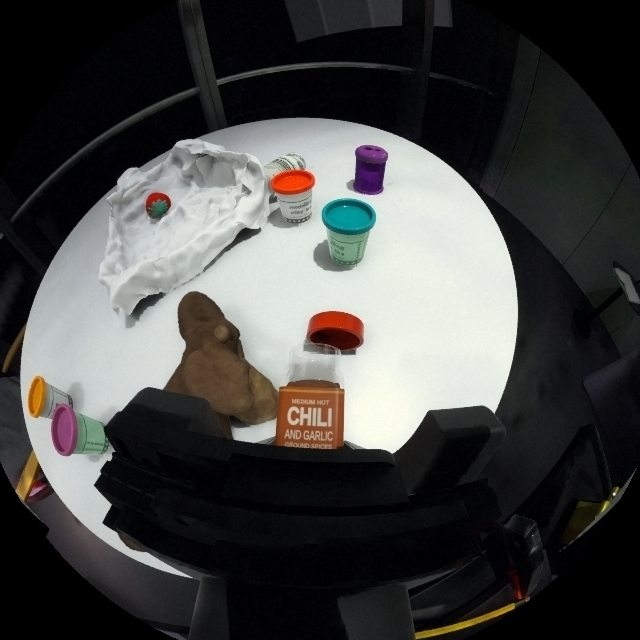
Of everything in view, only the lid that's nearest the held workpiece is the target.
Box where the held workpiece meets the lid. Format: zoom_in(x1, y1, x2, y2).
zoom_in(230, 290, 410, 470)
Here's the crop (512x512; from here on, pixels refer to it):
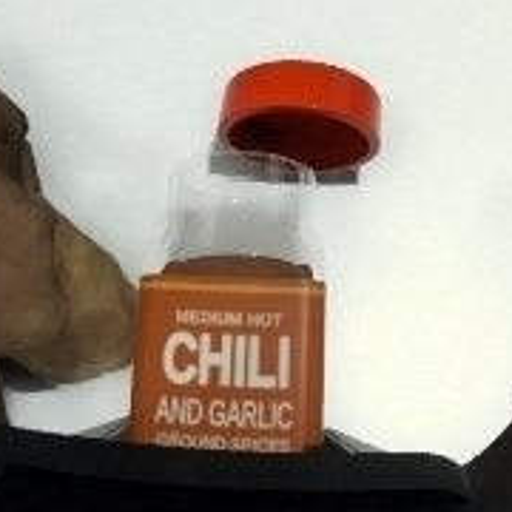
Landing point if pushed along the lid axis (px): (247, 136)
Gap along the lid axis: 11.5 mm
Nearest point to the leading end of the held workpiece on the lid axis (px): (294, 183)
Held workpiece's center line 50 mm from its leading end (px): (232, 369)
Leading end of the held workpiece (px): (242, 176)
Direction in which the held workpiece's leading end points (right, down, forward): [0.04, -0.89, 0.46]
